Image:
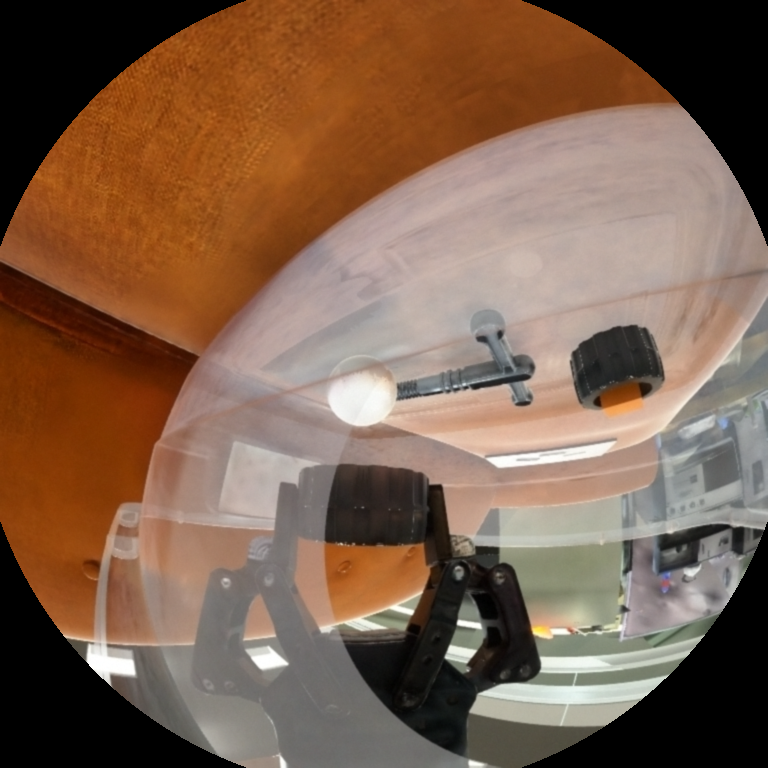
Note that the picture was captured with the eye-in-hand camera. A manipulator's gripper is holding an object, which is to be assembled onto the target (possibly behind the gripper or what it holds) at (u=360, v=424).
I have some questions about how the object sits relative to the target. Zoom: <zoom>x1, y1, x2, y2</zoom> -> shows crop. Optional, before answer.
<zoom>260, 350, 490, 580</zoom>
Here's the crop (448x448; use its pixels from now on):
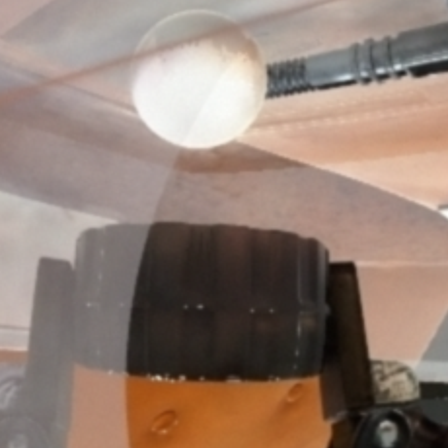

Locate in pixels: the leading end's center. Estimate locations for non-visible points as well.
(202,247)

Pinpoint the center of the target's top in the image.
(195,144)

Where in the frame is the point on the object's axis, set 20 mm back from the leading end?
(199,327)

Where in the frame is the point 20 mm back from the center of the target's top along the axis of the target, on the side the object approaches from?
(192,222)

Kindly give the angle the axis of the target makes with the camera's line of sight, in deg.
74.7

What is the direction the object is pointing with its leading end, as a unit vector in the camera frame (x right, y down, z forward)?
[0.02, -0.87, 0.49]

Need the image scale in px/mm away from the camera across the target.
1.0

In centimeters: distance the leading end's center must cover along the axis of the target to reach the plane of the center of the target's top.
2.61 cm

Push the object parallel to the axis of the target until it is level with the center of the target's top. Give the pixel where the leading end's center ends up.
(206,145)

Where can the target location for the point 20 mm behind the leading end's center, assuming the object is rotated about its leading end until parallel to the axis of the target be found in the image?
(200,327)

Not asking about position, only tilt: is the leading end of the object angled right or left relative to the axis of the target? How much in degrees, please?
0.7° right

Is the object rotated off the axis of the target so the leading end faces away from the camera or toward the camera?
away
